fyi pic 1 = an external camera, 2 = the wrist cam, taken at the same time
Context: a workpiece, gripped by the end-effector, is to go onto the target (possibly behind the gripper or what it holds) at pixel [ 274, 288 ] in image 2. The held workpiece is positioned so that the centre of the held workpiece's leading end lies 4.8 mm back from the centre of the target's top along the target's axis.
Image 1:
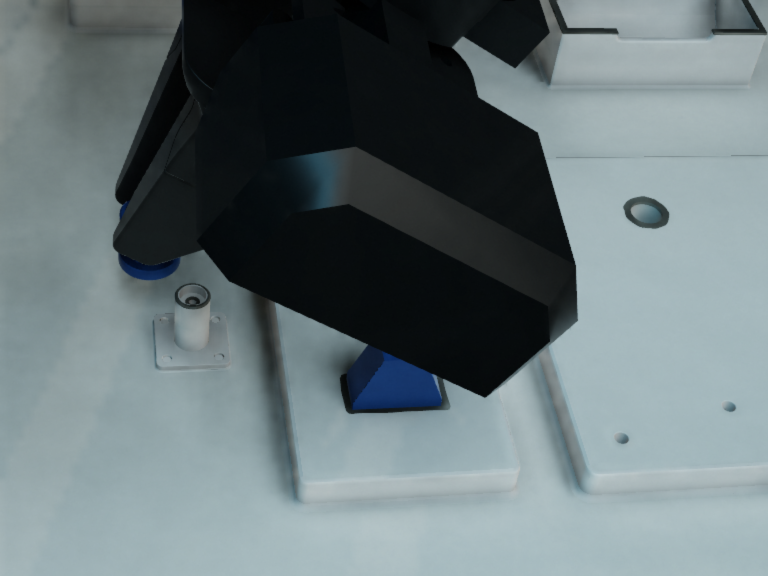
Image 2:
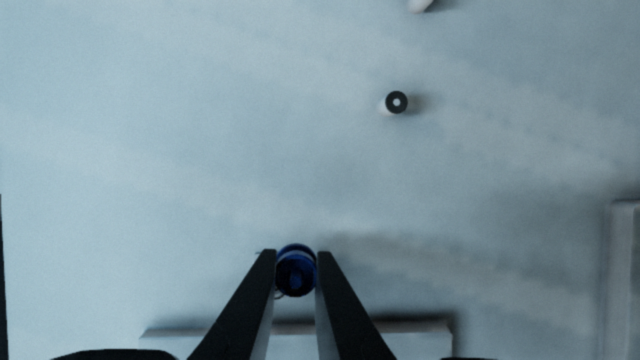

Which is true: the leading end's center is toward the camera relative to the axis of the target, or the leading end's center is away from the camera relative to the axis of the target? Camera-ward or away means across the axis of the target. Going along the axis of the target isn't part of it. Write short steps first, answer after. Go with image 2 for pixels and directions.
Image 2: leading end at [295, 263], target at [274, 288]
Image 1: leading end at [149, 260], target at [192, 294]
Let g be the gap along the axis, d the offset away from image 2's camera, and s the offset to the right in image 2
s ≈ 6.4 mm
In image 2 it looks -8.7 mm out along the axis: 0.3 g + 0.95 d - 0.06 s = -8.7
In image 1 it looks 7.9 mm out along the axis: 0.7 g + 0.71 s = 7.9
Solving: g = 4.8 mm, d = -10.3 mm
Answer: Toward
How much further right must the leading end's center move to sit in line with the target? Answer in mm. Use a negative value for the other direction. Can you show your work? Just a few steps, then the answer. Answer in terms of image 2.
Leading end at [295, 263], target at [274, 288]
Gap along the axis ≈ 4.8 mm
Pushed straight on, it lands at [295, 260]
Its miss has a component of 18.4 px right
Scale that way ≈ 2.89 px/mm
Offset = 18.4 / 2.89 = 6.4 mm
Answer: -6.4
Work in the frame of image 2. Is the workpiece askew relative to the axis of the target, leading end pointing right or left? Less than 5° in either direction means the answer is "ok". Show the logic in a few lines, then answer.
Leading end at [295, 263]
20 mm back along its center line: [295, 281]
If it were straight, that would be at [295, 281]
The difference has a component of 0.3 px right
At about 3.41 px/mm, that's 0.3 / 3.41 = 0.1 mm
Its tail end leans asin(0.1 / 20) = 0° that way
Answer: ok
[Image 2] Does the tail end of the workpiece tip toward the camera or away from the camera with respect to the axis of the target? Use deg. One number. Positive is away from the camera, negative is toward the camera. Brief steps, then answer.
Leading end at [295, 263]
20 mm back along its center line: [295, 281]
If it were straight, that would be at [295, 281]
The difference has a component of 0.2 px toward the camera
At about 3.35 px/mm, that's 0.2 / 3.35 = 0.1 mm
Its tail end leans asin(0.1 / 20) = 0° that way
Answer: 0
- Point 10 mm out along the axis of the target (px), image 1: [193, 264]
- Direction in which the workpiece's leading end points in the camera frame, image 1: [-0.11, 0.71, 0.70]
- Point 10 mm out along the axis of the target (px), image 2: [273, 297]
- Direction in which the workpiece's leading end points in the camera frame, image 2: [-0.06, -0.07, 1.00]
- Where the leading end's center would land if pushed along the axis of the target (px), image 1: [149, 274]
